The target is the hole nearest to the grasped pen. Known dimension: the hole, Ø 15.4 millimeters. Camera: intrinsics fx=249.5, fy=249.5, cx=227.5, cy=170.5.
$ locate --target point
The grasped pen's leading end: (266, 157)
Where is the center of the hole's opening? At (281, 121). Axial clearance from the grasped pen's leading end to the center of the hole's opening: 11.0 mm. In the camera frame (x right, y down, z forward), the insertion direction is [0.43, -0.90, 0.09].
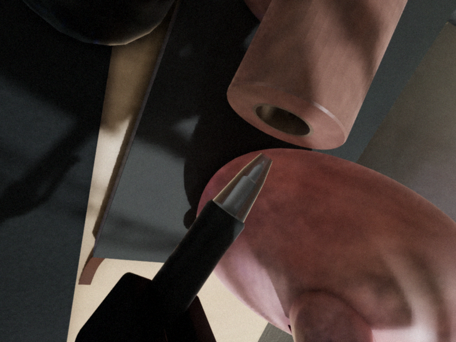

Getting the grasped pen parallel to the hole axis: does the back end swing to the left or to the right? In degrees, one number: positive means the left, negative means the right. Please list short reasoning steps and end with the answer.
Leading end at (266, 157)
30 mm back along its center line: (197, 253)
If it were straight, that would be at (216, 265)
The difference has a component of 21.7 px to the left
At about 4.03 px/mm, that's 21.7 / 4.03 = 5.4 mm
Its back end leans asin(5.4 / 30) = 10° that way, so its leading end points to the right
Answer: -10
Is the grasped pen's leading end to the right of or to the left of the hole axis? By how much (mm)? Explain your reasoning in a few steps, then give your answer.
Leading end at (266, 157), hole at (281, 121)
Gap along the axis ≈ 11.0 mm
Pushed straight in, it lands at (284, 119)
Its miss has a component of 1.4 px to the right
Scale that way ≈ 3.8 px/mm
Offset = 1.4 / 3.8 = 0.4 mm
Answer: right, 0.4 mm
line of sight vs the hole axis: 70°
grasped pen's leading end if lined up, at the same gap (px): (264, 157)
